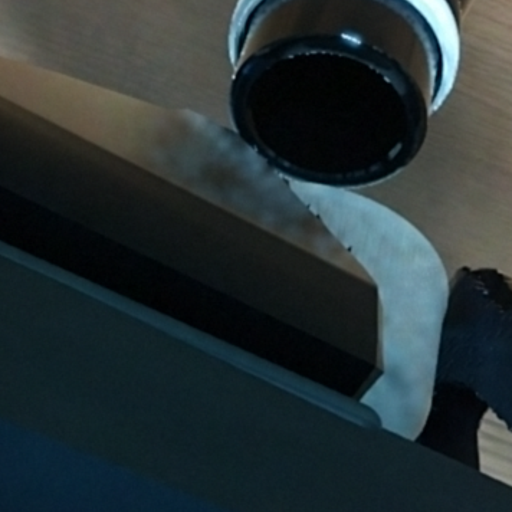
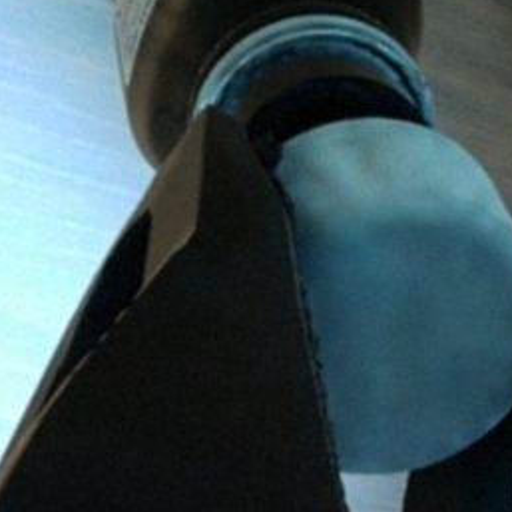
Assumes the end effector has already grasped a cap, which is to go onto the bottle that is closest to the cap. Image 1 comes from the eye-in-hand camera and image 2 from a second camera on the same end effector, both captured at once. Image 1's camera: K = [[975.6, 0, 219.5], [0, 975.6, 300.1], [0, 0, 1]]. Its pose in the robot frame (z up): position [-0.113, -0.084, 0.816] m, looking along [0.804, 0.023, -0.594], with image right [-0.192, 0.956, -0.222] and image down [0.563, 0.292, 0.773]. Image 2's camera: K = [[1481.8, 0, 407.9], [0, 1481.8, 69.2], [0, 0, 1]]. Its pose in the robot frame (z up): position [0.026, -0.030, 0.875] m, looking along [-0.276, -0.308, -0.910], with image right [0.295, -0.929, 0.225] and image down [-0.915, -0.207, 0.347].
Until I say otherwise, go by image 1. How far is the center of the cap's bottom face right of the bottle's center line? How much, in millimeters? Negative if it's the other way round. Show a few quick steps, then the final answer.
Leading end at (308,279), bottle at (325,120)
Gap along the axis ≈ 23.2 mm
Pushed straight on, it lands at (340,135)
Its miss has a component of 17.7 px right
Scale that way ≈ 8.27 px/mm
Offset = 17.7 / 8.27 = 2.1 mm
Answer: 2.1
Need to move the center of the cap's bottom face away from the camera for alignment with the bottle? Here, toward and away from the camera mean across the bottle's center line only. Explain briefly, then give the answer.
Image 1: leading end at (308,279), bottle at (325,120)
Image 2: leading end at (358,258), bottle at (334,178)
Let g be the gap along the axis, d the offset away from image 1's camera, and s the offset to the right in image 1
s ≈ 2.1 mm
In image 1 it looks 16.9 mm out along the axis: 0.67 g + 0.74 d - 0.01 s = 16.9
In image 2 it looks 8.0 mm out along the axis: 0.45 g - 0.77 d - 0.46 s = 8.0
Solving: g = 23.2 mm, d = 1.9 mm
Answer: no
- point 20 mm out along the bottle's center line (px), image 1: (296,242)
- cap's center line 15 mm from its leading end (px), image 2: (393,338)
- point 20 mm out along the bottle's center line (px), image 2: (370,262)
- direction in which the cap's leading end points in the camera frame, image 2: [-0.23, -0.35, 0.91]
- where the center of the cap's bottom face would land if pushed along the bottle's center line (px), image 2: (318,161)
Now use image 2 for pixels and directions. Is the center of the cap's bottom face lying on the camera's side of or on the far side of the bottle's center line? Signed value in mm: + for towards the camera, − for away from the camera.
2.7
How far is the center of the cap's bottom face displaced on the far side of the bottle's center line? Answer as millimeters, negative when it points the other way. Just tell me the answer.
-2.7
